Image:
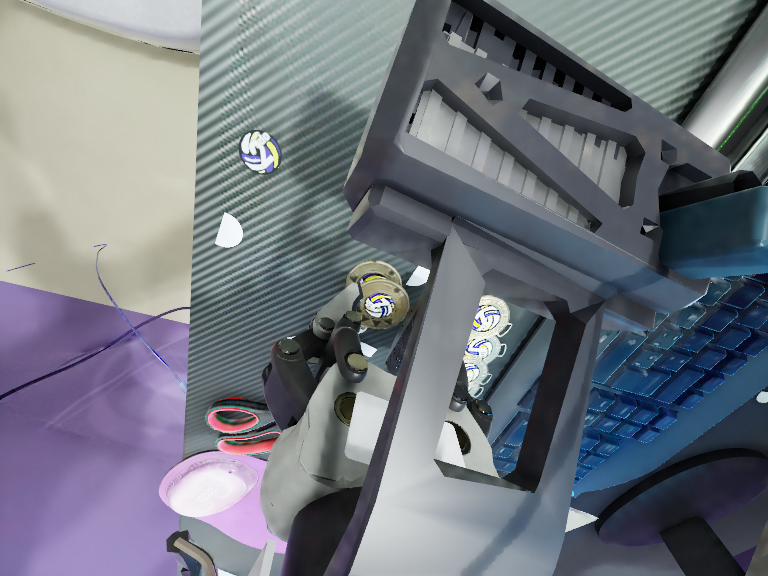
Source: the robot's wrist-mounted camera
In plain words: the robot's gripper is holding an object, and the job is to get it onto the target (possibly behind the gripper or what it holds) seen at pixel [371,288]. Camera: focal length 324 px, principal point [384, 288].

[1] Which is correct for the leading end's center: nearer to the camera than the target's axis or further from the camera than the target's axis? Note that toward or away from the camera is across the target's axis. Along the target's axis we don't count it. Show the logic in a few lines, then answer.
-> Leading end at [377, 305], target at [371, 288]
Gap along the axis ≈ 11.8 mm
Pushed straight on, it lands at [377, 295]
Its miss has a component of 6.8 px further from the camera
Scale that way ≈ 1.28 px/mm
Offset = 6.8 / 1.28 = 5.3 mm
So: further
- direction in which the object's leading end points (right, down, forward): [-0.02, -0.53, 0.85]
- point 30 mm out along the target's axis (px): [370, 316]
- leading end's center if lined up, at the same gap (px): [371, 298]
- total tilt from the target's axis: 0°
